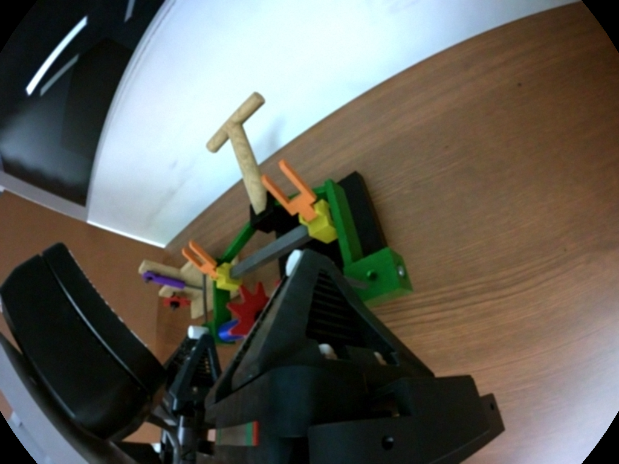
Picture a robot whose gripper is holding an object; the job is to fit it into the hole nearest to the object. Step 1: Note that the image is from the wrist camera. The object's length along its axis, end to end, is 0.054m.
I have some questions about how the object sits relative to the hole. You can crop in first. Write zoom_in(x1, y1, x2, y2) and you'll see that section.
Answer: zoom_in(310, 240, 410, 340)
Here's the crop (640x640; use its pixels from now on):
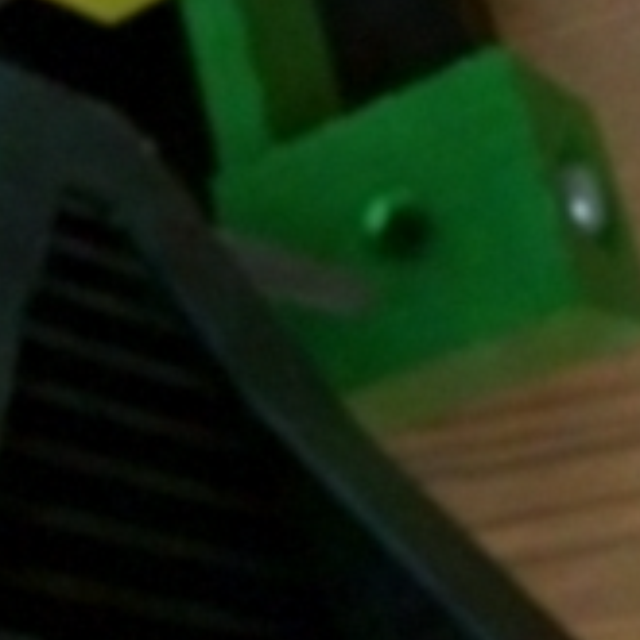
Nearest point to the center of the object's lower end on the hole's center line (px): [383, 224]
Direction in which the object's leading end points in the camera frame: [0.84, 0.34, 0.42]
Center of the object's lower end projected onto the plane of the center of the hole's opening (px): [393, 305]
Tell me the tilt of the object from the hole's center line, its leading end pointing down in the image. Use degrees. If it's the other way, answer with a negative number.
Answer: 0
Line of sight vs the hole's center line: 28°
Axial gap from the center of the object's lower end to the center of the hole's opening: 3.9 mm
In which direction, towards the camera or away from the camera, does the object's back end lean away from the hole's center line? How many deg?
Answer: Away, 20°
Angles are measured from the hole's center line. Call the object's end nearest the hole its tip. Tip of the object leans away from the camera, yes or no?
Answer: No
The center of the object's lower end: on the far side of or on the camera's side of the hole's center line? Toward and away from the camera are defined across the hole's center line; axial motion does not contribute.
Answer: Camera's side
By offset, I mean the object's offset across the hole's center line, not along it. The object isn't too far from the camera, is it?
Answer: No, it isn't.
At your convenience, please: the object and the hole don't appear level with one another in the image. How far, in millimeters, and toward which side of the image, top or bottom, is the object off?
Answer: Toward the bottom, 7.4 mm
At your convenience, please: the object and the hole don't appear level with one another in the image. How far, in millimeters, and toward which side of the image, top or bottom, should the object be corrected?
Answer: Toward the top, 7.4 mm
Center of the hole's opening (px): [400, 230]
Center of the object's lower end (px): [376, 300]
